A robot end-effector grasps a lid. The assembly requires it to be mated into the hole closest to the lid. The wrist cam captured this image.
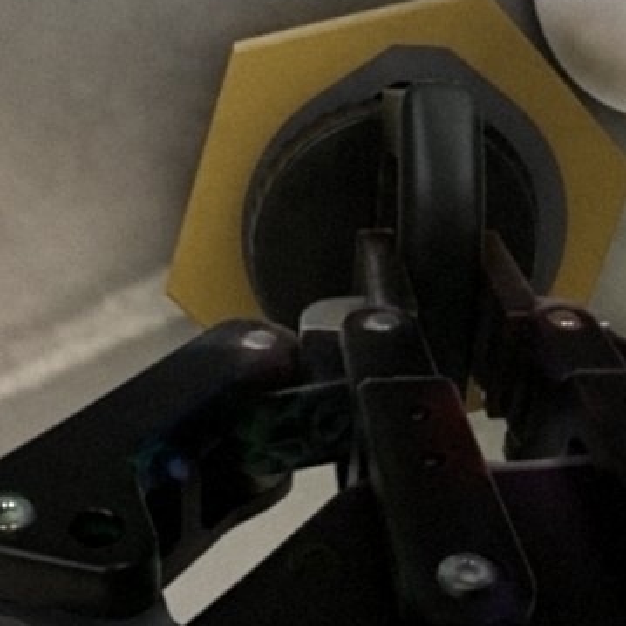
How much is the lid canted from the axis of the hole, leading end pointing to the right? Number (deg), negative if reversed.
0.6
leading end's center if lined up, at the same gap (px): (410,234)
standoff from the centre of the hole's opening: 0.9 mm

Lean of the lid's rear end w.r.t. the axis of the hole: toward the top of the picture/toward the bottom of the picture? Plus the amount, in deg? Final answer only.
0.6 degrees down

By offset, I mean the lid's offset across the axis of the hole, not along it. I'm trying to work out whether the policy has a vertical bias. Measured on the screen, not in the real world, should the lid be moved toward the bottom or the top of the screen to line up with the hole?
Bottom
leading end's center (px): (384,231)
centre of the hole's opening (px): (409,233)
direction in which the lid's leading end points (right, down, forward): [-0.05, -0.13, 0.99]
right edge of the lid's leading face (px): (514,227)
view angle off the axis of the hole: 18.7 degrees
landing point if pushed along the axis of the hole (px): (384,230)
